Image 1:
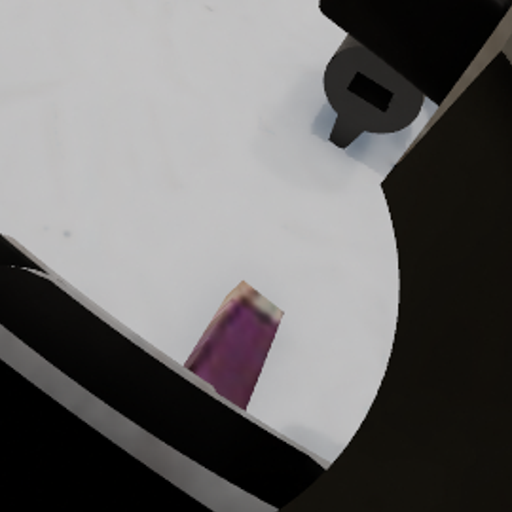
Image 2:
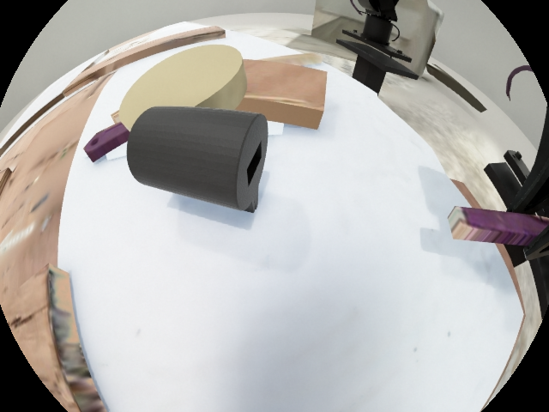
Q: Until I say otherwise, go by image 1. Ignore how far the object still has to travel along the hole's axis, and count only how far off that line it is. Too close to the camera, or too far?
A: Too far.
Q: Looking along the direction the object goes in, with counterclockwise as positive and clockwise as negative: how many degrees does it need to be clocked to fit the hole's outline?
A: 8°
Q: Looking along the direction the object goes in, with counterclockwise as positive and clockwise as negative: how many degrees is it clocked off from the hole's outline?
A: -8°
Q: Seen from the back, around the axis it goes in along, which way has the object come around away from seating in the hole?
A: Clockwise
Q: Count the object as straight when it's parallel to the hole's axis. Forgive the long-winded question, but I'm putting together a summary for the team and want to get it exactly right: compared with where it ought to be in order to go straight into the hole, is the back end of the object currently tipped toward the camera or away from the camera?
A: Toward
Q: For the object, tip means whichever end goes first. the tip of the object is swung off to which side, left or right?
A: left
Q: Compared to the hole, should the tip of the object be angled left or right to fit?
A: Right.
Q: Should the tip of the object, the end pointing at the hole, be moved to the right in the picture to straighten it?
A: Yes
